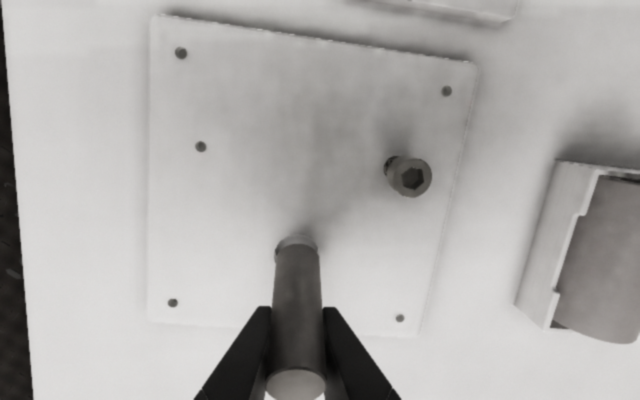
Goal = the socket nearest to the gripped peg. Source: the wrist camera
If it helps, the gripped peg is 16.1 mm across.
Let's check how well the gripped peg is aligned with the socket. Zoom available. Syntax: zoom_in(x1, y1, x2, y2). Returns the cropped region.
zoom_in(190, 170, 420, 400)
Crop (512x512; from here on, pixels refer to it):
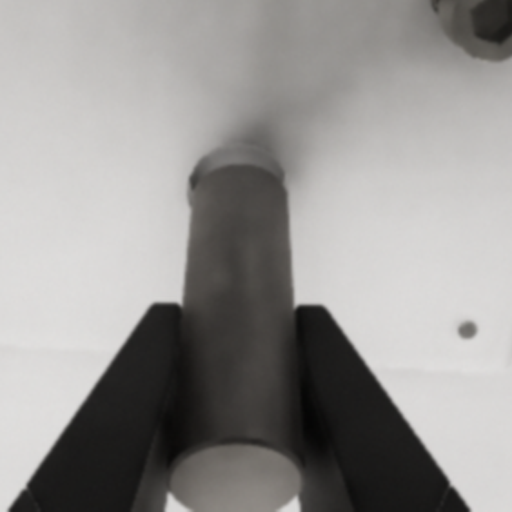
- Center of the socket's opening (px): [238, 191]
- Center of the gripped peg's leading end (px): [240, 199]
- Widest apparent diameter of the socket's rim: 101 px
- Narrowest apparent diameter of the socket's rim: 92 px
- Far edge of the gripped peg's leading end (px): [242, 235]
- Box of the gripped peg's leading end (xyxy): [191, 161, 287, 235]
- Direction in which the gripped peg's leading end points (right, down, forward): [-0.04, -0.52, 0.85]
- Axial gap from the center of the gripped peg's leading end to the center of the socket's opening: 3 mm
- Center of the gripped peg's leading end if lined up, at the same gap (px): [238, 199]
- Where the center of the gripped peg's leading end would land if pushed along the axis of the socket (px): [239, 191]
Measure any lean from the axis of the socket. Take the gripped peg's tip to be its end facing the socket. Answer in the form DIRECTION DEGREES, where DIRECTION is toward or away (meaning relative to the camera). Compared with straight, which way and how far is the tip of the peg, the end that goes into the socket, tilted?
toward 17
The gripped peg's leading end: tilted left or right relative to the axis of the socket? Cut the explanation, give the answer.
Right
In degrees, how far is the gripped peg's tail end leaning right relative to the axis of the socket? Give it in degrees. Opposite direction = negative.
-3
